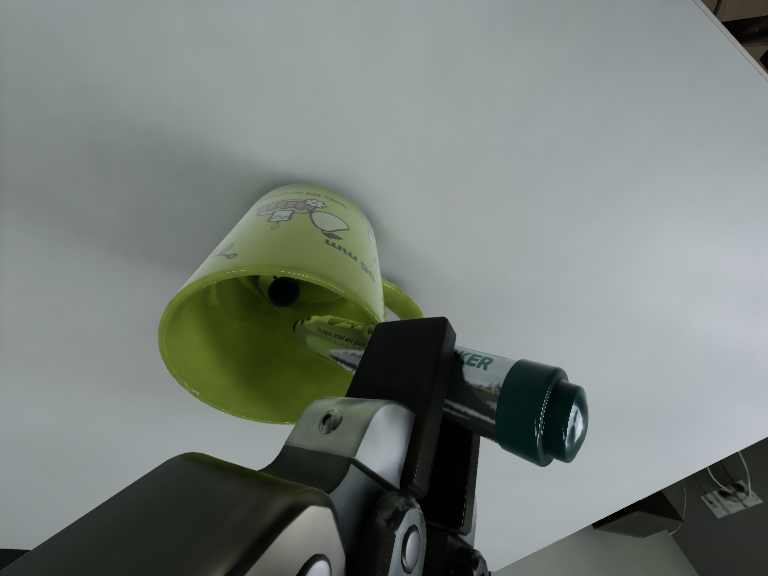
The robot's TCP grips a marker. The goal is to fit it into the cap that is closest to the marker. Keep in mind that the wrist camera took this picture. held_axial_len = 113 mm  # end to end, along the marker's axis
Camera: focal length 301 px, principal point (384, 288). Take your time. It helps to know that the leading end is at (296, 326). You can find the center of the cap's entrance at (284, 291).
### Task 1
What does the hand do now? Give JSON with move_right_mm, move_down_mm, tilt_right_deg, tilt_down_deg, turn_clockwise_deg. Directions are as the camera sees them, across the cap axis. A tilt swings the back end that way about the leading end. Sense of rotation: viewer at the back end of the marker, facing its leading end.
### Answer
{"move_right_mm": 5.7, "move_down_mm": -7.2, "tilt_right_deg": -9, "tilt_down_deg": 6, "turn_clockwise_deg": 0}

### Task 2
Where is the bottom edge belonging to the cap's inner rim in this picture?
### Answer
(285, 305)

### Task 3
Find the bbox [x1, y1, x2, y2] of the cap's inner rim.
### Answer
[270, 278, 297, 305]

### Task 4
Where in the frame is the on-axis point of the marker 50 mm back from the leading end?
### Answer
(366, 350)

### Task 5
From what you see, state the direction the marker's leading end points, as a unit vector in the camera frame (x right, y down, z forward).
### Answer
[-0.69, -0.08, 0.72]

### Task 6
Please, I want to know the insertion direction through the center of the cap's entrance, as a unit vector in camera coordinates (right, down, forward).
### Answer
[-0.56, -0.21, 0.80]

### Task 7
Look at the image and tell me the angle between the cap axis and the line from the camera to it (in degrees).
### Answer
21°

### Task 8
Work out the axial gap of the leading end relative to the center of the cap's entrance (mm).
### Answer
36 mm

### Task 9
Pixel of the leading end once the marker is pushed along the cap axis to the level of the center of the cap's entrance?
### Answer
(274, 306)
